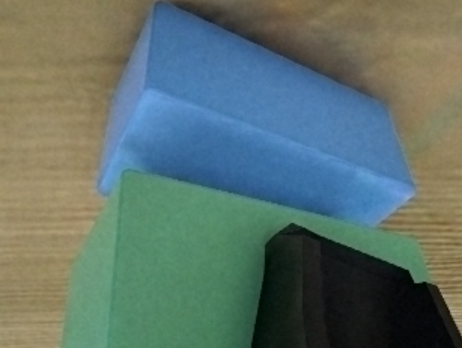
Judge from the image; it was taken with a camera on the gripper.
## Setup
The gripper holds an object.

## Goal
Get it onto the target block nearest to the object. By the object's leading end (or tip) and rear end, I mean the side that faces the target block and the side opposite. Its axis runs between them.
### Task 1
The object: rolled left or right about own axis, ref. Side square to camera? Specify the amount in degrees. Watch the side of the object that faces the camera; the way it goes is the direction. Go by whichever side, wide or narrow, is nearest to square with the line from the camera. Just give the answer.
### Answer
31.6° right
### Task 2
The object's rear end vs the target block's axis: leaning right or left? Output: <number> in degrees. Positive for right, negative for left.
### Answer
1.6
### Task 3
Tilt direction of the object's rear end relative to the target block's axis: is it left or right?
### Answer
right
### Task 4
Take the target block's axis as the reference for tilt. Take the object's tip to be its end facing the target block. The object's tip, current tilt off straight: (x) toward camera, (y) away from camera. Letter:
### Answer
x
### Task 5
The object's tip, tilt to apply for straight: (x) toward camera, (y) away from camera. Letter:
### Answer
y
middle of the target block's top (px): (264, 194)
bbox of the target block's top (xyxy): [91, 89, 421, 260]
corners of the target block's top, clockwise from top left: (145, 89), (421, 192), (339, 260), (91, 196)
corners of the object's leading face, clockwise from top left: (122, 163), (418, 236), (332, 301), (71, 264)
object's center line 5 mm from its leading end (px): (256, 273)
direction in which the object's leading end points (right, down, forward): [-0.14, -0.78, 0.60]
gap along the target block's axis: 1.3 cm
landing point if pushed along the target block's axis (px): (249, 196)
